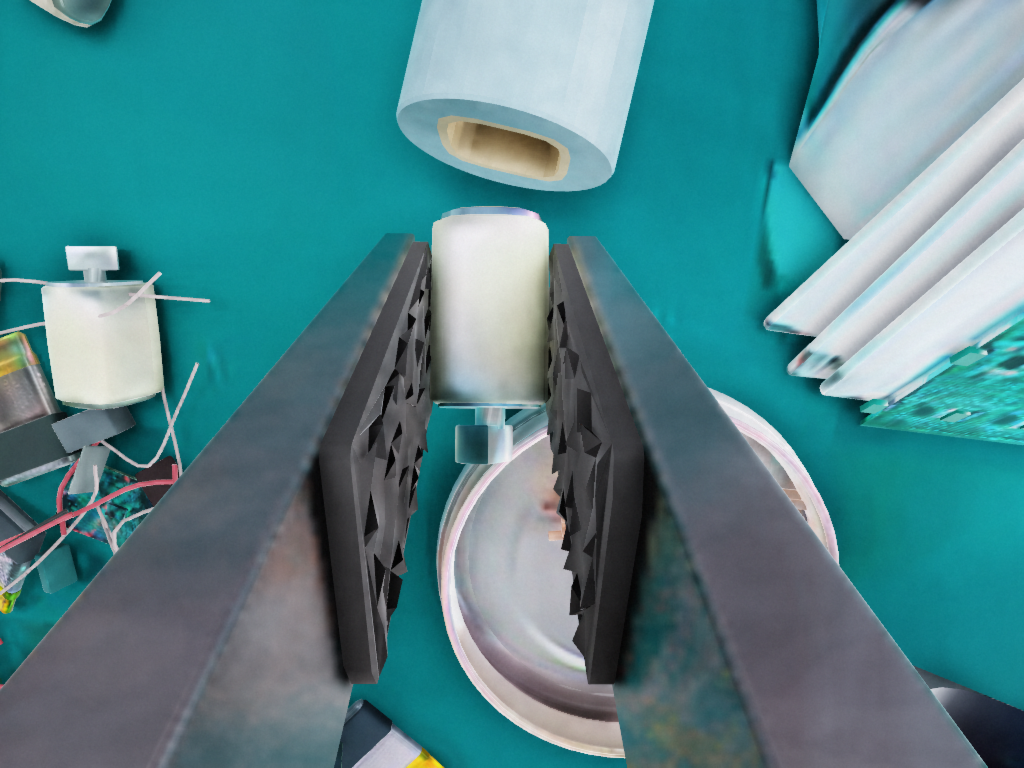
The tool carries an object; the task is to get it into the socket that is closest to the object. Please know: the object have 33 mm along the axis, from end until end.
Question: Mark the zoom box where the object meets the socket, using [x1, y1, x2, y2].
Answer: [140, 0, 760, 620]
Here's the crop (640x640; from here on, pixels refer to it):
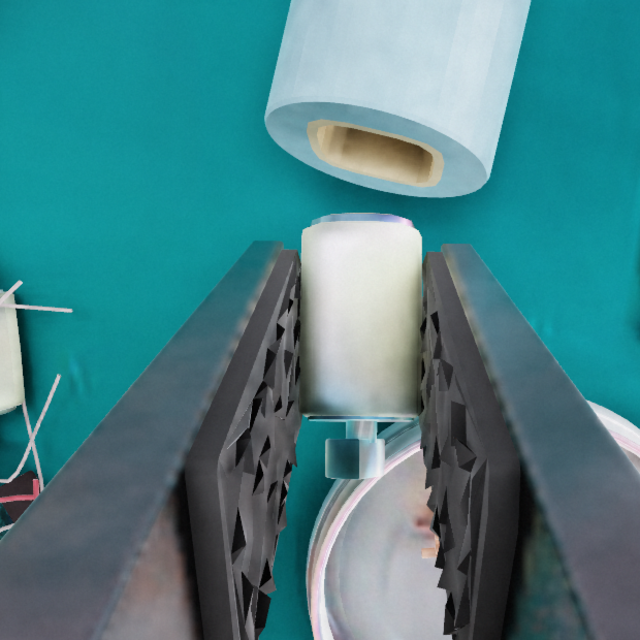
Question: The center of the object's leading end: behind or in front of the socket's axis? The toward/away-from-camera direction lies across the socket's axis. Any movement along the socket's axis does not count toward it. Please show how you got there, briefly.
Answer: Leading end at (362, 227), socket at (376, 156)
Gap along the axis ≈ 12.1 mm
Pushed straight in, it lands at (383, 138)
Its miss has a component of 19.4 px toward the viewer
Scale that way ≈ 2.55 px/mm
Offset = 19.4 / 2.55 = 7.6 mm
Answer: in front
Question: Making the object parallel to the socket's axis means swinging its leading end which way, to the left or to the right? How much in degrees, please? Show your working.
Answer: Leading end at (362, 227)
30 mm back along its center line: (360, 455)
If it were straight, that would be at (311, 448)
The difference has a component of 49.1 px to the right
At about 7.64 px/mm, that's 49.1 / 7.64 = 6.4 mm
Its tail end leans asin(6.4 / 30) = 12° that way, so its leading end points to the left
Answer: 12° right
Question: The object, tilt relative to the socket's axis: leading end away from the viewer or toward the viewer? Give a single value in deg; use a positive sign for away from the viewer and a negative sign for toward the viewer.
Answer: 5
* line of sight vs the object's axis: 72°
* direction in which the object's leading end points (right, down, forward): [0.01, -1.00, 0.06]
